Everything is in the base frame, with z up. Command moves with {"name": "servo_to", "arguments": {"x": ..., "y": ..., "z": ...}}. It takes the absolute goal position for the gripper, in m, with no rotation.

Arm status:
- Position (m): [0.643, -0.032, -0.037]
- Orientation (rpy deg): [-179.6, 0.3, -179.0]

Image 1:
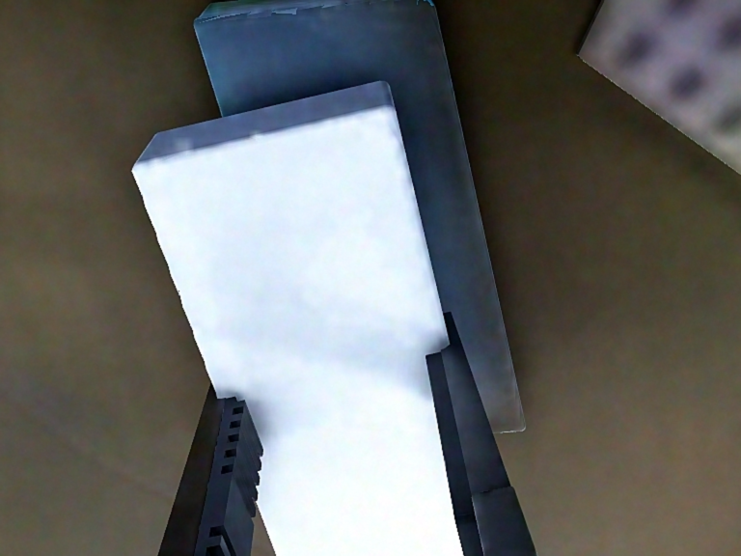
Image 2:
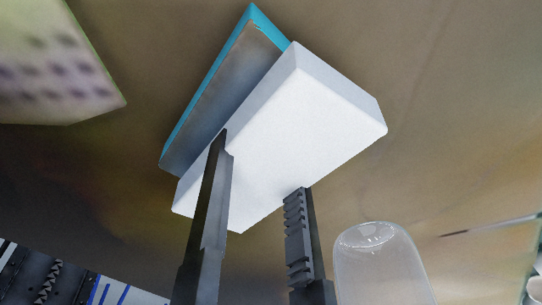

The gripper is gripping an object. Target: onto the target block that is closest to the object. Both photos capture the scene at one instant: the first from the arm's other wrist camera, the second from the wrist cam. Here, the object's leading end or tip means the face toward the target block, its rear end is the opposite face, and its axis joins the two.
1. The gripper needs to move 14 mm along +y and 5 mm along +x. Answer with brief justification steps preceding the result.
Now at [0.643, -0.032, -0.037]
Move by [0.005, 0.014, 0.000]
x: 0.643 + 0.005 = 0.648
y: -0.032 + 0.014 = -0.018
z: -0.037 + 0.000 = -0.037
So: {"name": "servo_to", "arguments": {"x": 0.648, "y": -0.018, "z": -0.037}}
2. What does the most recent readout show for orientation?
[-179.6, 0.3, -179.0]
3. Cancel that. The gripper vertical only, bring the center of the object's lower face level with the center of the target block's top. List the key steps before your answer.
Now at [0.643, -0.032, -0.037]
Move by [0.000, 0.000, -0.013]
x: 0.643 + 0.000 = 0.643
y: -0.032 + 0.000 = -0.032
z: -0.037 - 0.013 = -0.050
So: {"name": "servo_to", "arguments": {"x": 0.643, "y": -0.032, "z": -0.050}}
